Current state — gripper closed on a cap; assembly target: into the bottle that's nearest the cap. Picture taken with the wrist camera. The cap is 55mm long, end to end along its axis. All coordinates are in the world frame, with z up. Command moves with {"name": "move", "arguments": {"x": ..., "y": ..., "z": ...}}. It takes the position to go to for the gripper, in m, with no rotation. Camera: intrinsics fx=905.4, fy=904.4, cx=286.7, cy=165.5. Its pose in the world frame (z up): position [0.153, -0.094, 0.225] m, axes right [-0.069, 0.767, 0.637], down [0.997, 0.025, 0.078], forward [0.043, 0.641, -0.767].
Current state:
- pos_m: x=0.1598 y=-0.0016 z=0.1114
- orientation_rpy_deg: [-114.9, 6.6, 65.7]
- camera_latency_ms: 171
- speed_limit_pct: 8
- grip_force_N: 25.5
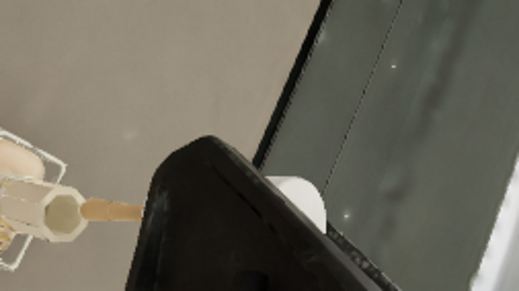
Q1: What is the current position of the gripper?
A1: x=0.1598 y=-0.0016 z=0.1114
